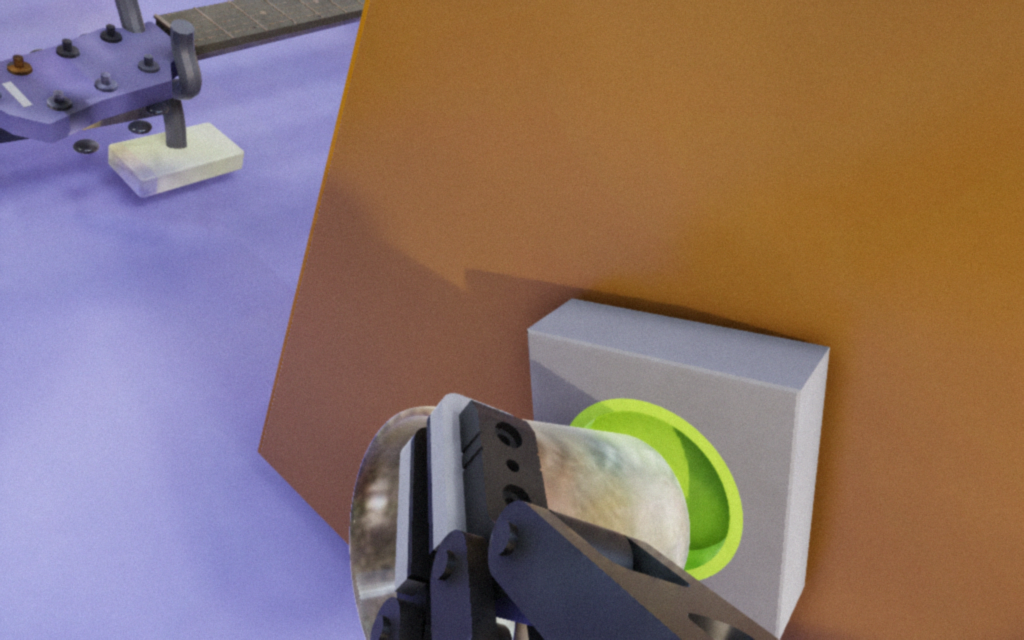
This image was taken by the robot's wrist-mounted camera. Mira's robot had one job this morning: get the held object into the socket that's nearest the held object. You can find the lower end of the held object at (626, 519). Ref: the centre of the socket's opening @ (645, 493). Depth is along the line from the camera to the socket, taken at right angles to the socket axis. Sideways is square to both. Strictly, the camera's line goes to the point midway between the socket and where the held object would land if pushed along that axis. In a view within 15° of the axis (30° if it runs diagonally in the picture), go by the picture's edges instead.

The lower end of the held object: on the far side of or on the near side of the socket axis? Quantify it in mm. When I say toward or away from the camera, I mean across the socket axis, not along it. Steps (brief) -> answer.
Leading end at (626, 519), socket at (645, 493)
Gap along the axis ≈ 15.4 mm
Pushed straight in, it lands at (648, 492)
Its miss has a component of 2.5 px to the near side
Scale that way ≈ 2.23 px/mm
Offset = 2.5 / 2.23 = 1.1 mm
So: near side, 1.1 mm
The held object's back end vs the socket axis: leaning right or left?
left
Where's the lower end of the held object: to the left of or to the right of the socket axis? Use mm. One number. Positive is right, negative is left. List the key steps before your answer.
Leading end at (626, 519), socket at (645, 493)
Gap along the axis ≈ 15.4 mm
Pushed straight in, it lands at (648, 492)
Its miss has a component of 1.6 px right
Scale that way ≈ 3.22 px/mm
Offset = 1.6 / 3.22 = 0.5 mm
So: 0.5
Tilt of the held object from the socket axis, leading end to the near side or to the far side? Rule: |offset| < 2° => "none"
far side
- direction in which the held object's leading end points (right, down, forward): [0.75, 0.01, 0.66]
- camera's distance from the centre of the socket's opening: 25.3 cm
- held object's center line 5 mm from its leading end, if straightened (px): (618, 528)
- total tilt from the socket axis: 25°
